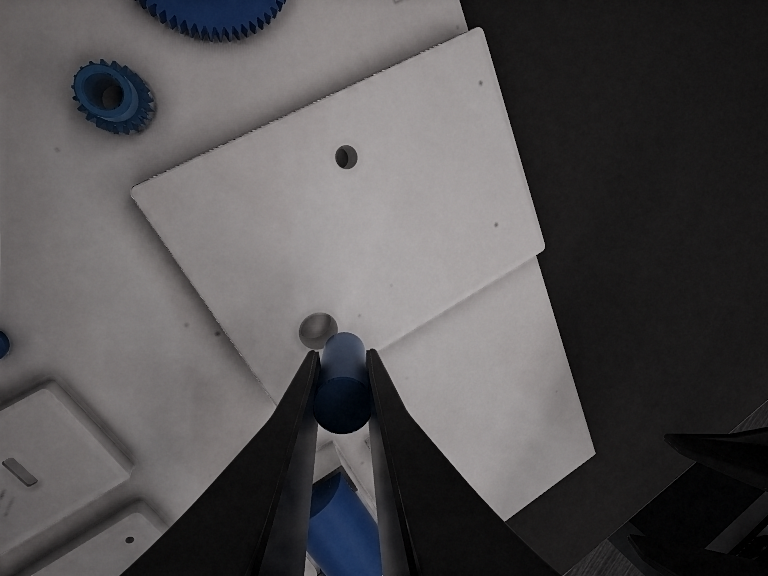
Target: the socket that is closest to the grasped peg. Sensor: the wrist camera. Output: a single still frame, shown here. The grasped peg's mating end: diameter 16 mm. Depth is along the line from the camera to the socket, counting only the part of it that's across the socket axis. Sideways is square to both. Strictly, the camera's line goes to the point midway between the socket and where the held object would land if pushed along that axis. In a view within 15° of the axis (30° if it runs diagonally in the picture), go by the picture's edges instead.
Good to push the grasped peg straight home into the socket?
No. Swing the grasped peg's back end 10° right and 13° to the far side, pivoting on its leading end. Move the grasped peg 5 mm left and 2 mm to the near side. Then push it straight in.
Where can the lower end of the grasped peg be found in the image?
(344, 352)
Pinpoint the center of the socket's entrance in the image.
(318, 331)
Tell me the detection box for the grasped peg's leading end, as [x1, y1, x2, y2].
[323, 331, 365, 372]
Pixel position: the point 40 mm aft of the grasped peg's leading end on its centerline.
(343, 392)
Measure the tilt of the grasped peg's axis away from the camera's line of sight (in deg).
17°
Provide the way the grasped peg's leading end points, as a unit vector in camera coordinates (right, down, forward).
[-0.09, -0.14, 0.99]
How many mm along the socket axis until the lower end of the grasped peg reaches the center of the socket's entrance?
24 mm
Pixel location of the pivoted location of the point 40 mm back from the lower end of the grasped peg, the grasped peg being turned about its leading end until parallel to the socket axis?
(378, 405)
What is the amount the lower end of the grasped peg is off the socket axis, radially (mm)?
5 mm
